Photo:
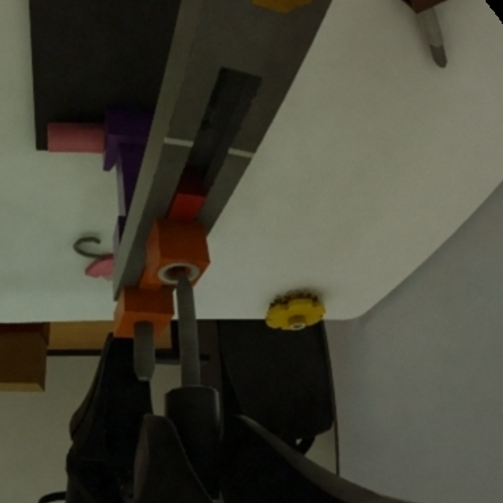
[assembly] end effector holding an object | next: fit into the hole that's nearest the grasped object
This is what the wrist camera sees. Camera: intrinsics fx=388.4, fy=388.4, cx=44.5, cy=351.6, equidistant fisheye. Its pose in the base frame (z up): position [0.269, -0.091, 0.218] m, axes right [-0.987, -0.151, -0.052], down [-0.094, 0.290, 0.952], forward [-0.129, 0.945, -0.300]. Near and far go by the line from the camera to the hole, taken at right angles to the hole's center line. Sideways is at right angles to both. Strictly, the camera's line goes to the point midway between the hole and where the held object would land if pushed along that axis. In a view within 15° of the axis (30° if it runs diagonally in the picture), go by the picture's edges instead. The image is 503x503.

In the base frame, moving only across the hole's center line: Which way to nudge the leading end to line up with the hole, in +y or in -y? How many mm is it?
+y, 2.9 mm
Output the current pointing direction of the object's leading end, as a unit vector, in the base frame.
[0.00, -0.01, -1.00]
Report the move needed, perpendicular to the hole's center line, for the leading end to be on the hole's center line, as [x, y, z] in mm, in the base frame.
[0.0, 2.9, 0.0]
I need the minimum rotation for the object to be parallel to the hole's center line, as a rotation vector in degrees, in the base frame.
[1, 0, 0]
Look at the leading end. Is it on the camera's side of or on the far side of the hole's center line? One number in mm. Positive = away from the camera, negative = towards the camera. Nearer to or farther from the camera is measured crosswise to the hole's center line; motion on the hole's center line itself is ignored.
-2.6
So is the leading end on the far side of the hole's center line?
no
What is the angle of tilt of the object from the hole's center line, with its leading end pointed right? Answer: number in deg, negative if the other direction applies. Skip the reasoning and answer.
0
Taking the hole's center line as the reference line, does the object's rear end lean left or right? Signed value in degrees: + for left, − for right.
0
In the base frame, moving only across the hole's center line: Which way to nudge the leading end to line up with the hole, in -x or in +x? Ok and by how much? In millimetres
0.0 mm
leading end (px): (183,275)
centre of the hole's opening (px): (178,273)
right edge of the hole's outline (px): (192,272)
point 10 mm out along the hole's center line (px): (181,299)
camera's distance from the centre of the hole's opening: 14.0 cm
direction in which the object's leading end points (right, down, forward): [0.05, -0.96, 0.29]
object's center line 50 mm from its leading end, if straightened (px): (192,422)
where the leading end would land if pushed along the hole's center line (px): (182,269)
